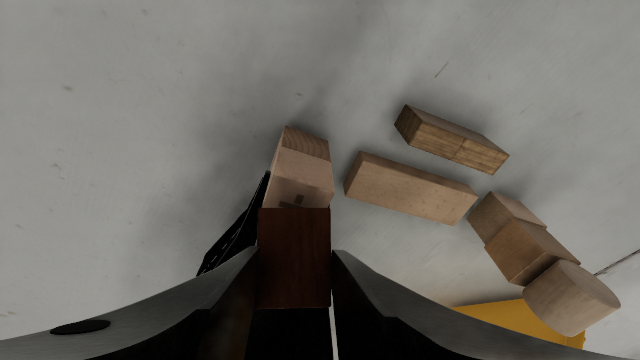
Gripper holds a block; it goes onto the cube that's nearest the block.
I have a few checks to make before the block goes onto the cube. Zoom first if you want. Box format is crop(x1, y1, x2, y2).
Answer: crop(220, 180, 390, 350)
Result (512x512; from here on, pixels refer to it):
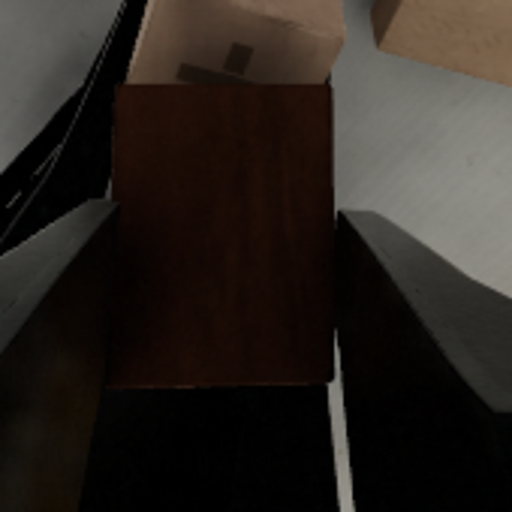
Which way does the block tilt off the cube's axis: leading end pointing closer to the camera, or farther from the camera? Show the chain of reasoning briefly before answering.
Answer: Leading end at (225, 152)
20 mm back along its center line: (222, 270)
If it were straight, that would be at (218, 265)
The difference has a component of 4.8 px farther from the camera
At about 5.25 px/mm, that's 4.8 / 5.25 = 0.9 mm
Its tail end leans asin(0.9 / 20) = 3° that way, so its leading end points closer to the camera
Answer: closer
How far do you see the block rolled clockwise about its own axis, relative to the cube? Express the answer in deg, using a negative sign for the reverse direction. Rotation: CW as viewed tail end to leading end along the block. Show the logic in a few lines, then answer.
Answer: Across its leading end, its midline runs from (122, 153) to (325, 152)
Matched to the cube, that would run from (125, 130) to (318, 173)
So it's rolled about 18° counterclockwise
Answer: -18
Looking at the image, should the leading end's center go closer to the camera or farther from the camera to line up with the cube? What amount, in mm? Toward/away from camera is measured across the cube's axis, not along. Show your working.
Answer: Leading end at (225, 152), cube at (227, 84)
Gap along the axis ≈ 14.8 mm
Pushed straight on, it lands at (229, 87)
Its miss has a component of 3.3 px farther from the camera
Scale that way ≈ 4.85 px/mm
Offset = 3.3 / 4.85 = 0.7 mm
Answer: closer, 0.7 mm
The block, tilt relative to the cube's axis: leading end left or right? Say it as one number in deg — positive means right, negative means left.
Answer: -1
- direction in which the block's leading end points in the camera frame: [-0.06, -0.59, 0.81]
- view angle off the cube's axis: 39°
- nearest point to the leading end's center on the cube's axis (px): (223, 149)
